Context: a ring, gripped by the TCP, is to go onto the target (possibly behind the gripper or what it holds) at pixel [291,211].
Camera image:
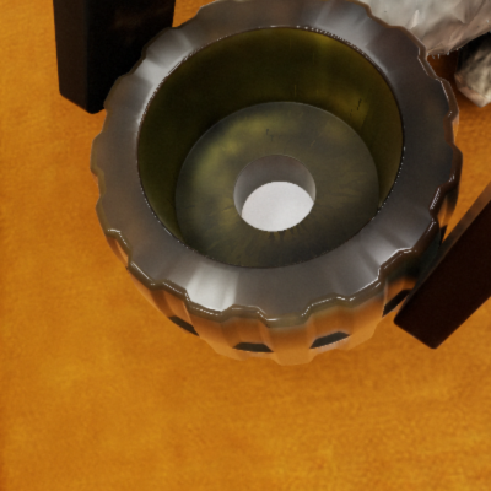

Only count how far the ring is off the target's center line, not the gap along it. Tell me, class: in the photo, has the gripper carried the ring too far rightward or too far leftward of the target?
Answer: It has carried it too far leftward.

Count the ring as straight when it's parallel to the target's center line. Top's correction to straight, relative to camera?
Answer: 2.2° toward the camera.

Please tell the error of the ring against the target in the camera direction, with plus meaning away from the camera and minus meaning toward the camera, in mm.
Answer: -4.0 mm

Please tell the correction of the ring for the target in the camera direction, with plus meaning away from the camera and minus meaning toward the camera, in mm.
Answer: +4.0 mm

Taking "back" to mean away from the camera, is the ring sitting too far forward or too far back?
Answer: too far forward
